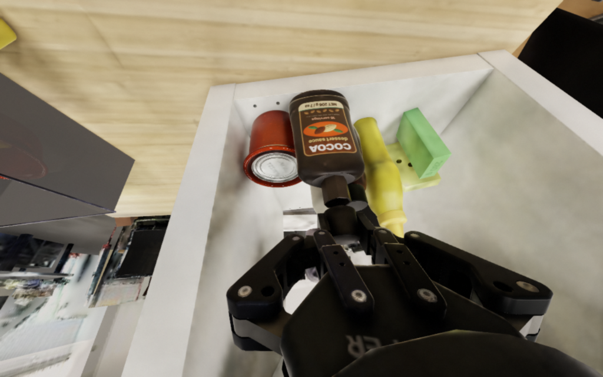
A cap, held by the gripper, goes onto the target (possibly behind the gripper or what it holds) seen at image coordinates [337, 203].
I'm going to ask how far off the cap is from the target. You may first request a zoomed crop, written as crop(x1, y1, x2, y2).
crop(270, 150, 370, 250)
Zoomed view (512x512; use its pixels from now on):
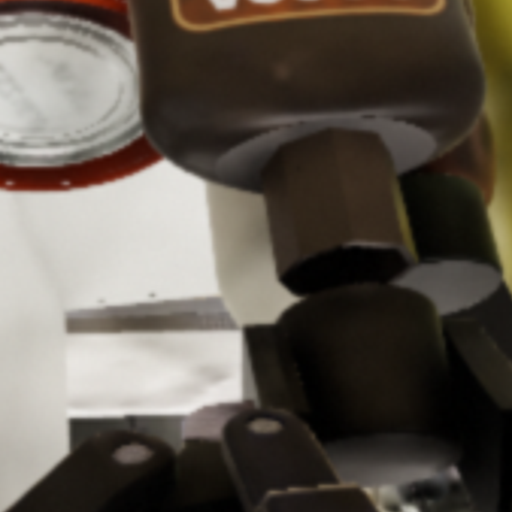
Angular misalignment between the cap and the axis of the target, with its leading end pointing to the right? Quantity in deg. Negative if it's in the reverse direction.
3
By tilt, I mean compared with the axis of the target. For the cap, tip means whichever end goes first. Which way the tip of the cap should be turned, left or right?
It should be turned to the left.
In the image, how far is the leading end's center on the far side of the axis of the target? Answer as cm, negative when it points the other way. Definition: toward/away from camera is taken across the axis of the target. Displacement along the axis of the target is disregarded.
0.96
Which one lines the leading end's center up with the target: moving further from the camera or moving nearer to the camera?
Nearer
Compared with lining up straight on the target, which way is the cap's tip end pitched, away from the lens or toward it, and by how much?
Away from the lens, 7°
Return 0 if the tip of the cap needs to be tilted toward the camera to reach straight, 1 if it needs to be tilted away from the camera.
0
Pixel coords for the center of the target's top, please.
(347, 272)
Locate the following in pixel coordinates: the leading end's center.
(354, 322)
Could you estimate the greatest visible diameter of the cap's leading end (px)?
165
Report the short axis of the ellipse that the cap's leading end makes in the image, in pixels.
74
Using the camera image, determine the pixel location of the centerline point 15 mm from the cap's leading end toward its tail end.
(365, 399)
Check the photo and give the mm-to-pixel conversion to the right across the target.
5.6
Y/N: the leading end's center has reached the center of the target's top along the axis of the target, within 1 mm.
No
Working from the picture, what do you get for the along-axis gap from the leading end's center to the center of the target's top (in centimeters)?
0.61
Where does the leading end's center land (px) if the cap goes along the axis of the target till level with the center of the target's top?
(348, 292)
